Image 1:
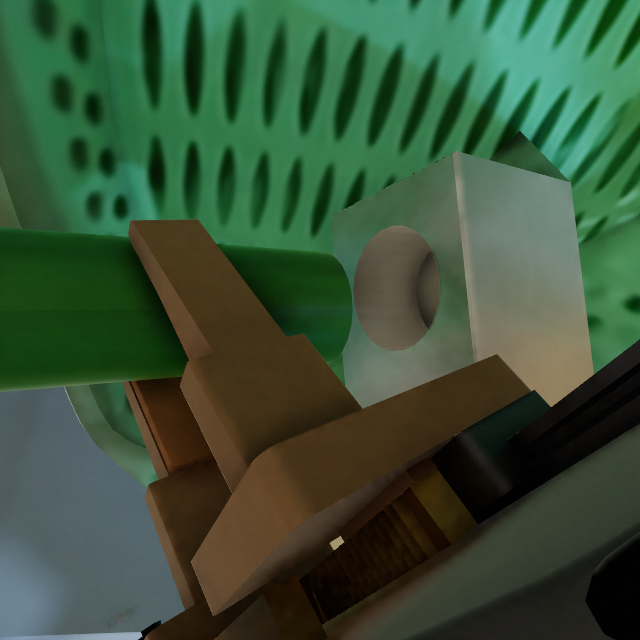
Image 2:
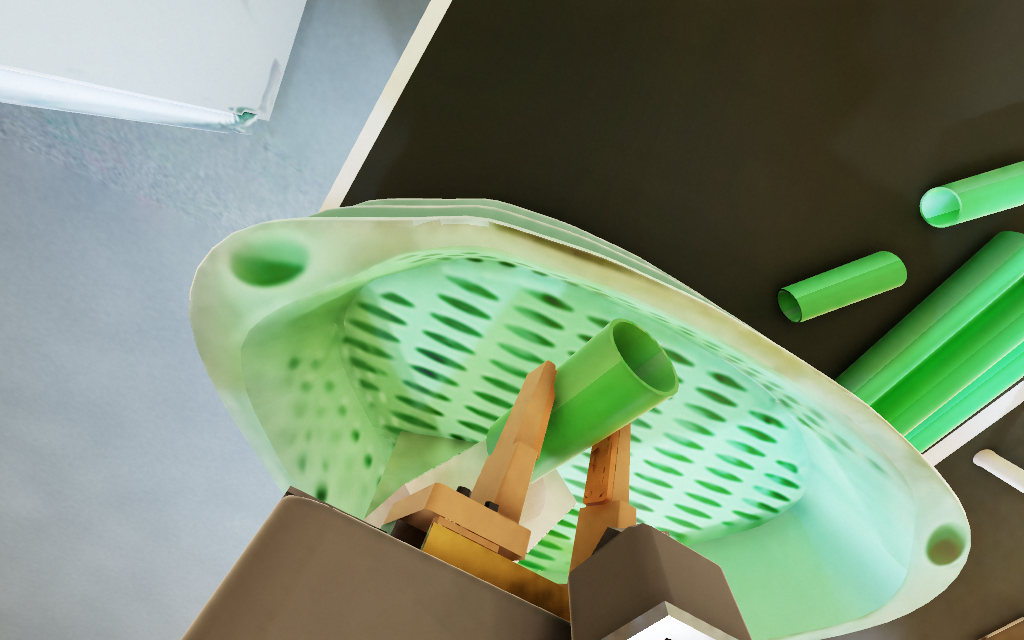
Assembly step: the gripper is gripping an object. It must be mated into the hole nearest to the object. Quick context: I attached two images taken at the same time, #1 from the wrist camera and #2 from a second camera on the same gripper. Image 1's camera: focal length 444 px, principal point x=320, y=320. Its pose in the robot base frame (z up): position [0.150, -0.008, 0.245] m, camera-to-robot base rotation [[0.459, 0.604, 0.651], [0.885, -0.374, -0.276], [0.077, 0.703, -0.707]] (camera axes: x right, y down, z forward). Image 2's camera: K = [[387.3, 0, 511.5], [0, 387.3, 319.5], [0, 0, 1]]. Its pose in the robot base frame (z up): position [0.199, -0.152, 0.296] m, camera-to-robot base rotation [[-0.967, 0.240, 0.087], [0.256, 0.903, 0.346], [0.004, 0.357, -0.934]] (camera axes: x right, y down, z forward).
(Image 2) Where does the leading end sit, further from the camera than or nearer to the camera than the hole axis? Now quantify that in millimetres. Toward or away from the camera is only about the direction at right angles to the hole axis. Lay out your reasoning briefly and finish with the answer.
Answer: Image 2: leading end at x=515, y=450, hole at x=517, y=484
Image 1: leading end at x=318, y=308, hole at x=391, y=288
Let g be the gap along the axis, d the offset away from image 2's camera, and s the offset downward in image 2
s ≈ -12.5 mm
In image 2 it looks 6.3 mm out along the axis: 0.64 g + 0.77 d + 0.04 s = 6.3
In image 1 it looks 5.6 mm across the axis (down is positive): -0.99 d - 0.15 s = 5.6
Solving: g = 15.2 mm, d = -3.8 mm
Answer: Nearer, 3.8 mm
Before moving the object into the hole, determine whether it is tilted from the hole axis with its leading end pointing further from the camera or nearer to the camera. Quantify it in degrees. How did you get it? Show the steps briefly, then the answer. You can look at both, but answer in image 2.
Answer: If it were straight, the object would be seen about 42° from end-on
It's seen about 43° from end-on
Its tail end leans 43 - 42 = 1° further from the camera, so its leading end points nearer to the camera
Answer: Nearer, 1°
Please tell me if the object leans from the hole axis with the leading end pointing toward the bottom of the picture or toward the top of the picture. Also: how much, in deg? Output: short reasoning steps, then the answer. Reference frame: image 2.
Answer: Leading end at x=515, y=450
50 mm back along its center line: x=591, y=393
If it were straight, that would be at x=592, y=396
The difference has a component of 2.4 px toward the top of the picture
At about 2.85 px/mm, that's 2.4 / 2.85 = 0.8 mm
Its tail end leans asin(0.8 / 50) = 1° that way, so its leading end points toward the bottom of the picture
Answer: Down, 1°
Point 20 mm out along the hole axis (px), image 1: x=329, y=288
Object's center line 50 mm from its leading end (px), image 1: x=116, y=309
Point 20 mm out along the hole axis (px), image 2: x=542, y=468
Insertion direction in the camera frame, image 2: [-0.55, 0.59, 0.59]
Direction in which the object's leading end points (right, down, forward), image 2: [-0.55, 0.60, 0.58]
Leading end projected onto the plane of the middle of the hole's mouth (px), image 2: x=497, y=462
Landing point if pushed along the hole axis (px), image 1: x=362, y=307
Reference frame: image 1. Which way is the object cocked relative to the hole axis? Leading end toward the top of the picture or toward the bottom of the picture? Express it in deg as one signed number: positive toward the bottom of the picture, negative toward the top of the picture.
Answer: 1
